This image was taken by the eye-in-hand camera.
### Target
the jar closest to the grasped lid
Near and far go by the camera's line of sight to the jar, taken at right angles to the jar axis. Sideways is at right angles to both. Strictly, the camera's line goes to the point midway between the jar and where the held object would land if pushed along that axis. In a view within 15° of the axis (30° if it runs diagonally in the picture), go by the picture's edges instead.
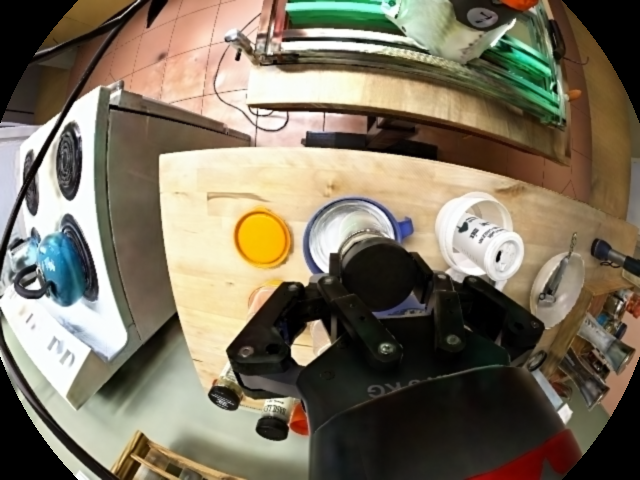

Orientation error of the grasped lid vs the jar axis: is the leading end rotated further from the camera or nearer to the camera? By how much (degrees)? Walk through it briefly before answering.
Leading end at (376, 271)
10 mm back along its center line: (379, 278)
If it were straight, that would be at (378, 278)
The difference has a component of 0.5 px further from the camera
At about 1.38 px/mm, that's 0.5 / 1.38 = 0.4 mm
Its rear end leans asin(0.4 / 10) = 2° that way, so its leading end points nearer to the camera
Answer: Nearer, 2 deg
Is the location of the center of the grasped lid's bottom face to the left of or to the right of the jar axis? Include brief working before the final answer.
Leading end at (376, 271), jar at (369, 264)
Gap along the axis ≈ 17.4 mm
Pushed straight on, it lands at (373, 262)
Its miss has a component of 4.9 px to the right
Scale that way ≈ 1.33 px/mm
Offset = 4.9 / 1.33 = 3.7 mm
Answer: Right
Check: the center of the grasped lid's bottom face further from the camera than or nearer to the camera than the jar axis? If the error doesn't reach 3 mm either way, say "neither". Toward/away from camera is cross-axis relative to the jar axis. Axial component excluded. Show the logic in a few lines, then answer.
Leading end at (376, 271), jar at (369, 264)
Gap along the axis ≈ 17.4 mm
Pushed straight on, it lands at (373, 262)
Its miss has a component of 0.7 px nearer to the camera
Scale that way ≈ 1.23 px/mm
Offset = 0.7 / 1.23 = 0.6 mm
Answer: neither
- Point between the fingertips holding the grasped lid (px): (373, 263)
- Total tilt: 3 deg
